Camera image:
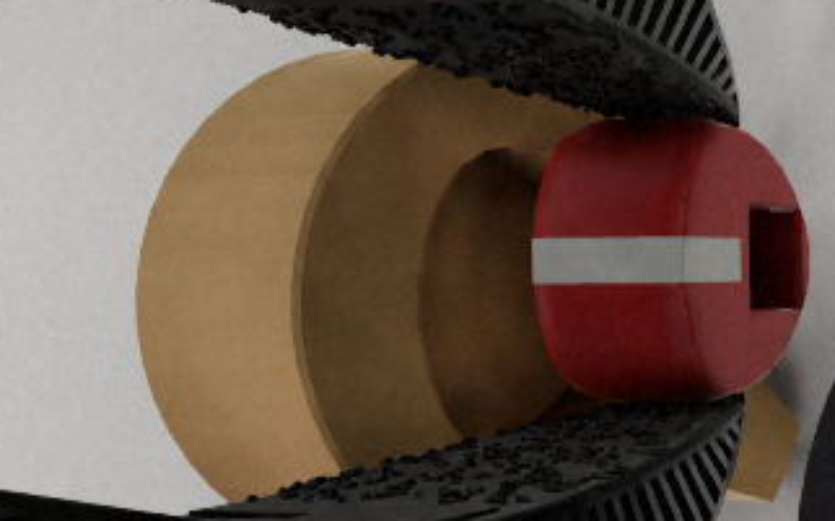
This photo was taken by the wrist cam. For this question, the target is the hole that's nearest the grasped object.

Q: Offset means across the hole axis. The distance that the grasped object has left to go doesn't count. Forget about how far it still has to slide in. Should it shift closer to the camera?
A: No
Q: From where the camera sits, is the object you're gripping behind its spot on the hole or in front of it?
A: In front
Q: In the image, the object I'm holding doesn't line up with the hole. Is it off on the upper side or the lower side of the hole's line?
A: upper
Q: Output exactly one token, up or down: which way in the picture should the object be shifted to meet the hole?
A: down
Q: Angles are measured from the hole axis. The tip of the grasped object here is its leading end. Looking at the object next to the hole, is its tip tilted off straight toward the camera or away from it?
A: Its tip is tilted off toward the camera.
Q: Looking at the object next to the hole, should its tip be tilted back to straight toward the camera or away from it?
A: Its tip should be tilted back away from the camera.
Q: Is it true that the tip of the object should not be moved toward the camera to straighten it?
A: Yes
